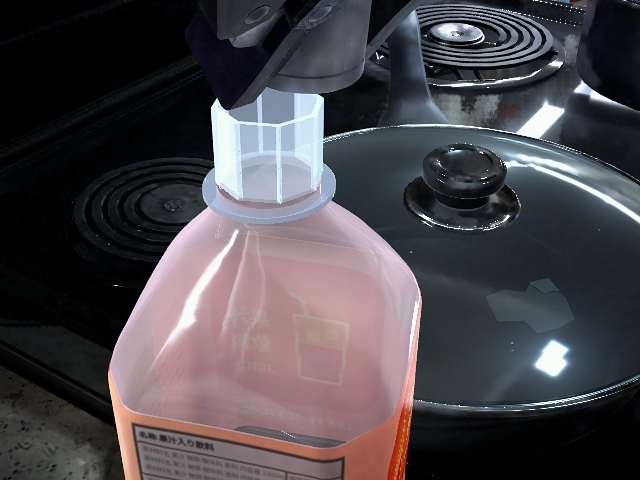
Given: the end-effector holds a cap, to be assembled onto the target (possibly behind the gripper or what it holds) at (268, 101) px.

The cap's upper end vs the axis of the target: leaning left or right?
Right
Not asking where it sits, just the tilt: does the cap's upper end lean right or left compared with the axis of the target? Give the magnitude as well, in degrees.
Right, 6°
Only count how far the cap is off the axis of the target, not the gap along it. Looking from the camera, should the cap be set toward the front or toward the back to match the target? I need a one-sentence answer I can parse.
It should be set toward the front.
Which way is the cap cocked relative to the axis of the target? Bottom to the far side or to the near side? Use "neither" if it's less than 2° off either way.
Far side
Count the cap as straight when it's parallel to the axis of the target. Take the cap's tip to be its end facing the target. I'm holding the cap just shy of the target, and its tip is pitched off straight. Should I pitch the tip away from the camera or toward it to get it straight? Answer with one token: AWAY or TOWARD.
TOWARD
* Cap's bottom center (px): (298, 62)
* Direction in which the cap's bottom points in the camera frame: [-0.12, 0.76, 0.64]
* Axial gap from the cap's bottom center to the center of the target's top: 6.0 mm
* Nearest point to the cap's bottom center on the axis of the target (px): (267, 77)
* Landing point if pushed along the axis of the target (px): (298, 85)
